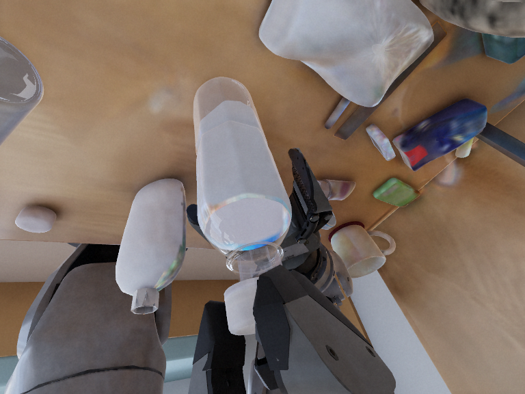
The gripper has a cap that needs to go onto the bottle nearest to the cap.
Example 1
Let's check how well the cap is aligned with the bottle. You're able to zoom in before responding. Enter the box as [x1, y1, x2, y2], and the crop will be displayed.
[180, 220, 310, 350]
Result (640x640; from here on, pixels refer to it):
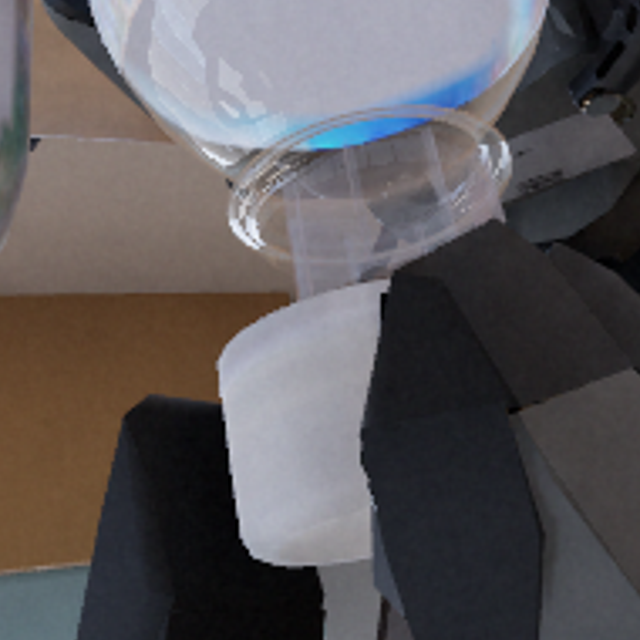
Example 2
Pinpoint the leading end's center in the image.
[366, 335]
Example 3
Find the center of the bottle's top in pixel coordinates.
[409, 301]
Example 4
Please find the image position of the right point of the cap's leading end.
[510, 301]
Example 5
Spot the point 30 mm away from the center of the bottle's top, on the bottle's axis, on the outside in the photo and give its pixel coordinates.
[480, 626]
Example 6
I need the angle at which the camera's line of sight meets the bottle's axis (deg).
68°
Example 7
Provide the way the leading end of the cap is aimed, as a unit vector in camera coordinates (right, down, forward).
[-0.21, -0.76, 0.61]
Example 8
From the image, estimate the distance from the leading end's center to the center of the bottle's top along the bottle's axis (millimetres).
4 mm
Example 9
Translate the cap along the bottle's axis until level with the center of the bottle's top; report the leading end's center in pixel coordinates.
[359, 298]
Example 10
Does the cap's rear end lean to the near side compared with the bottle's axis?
no
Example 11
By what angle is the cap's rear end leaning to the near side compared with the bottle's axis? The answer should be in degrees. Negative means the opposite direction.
-4
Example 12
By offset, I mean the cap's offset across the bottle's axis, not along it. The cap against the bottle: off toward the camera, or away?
toward the camera
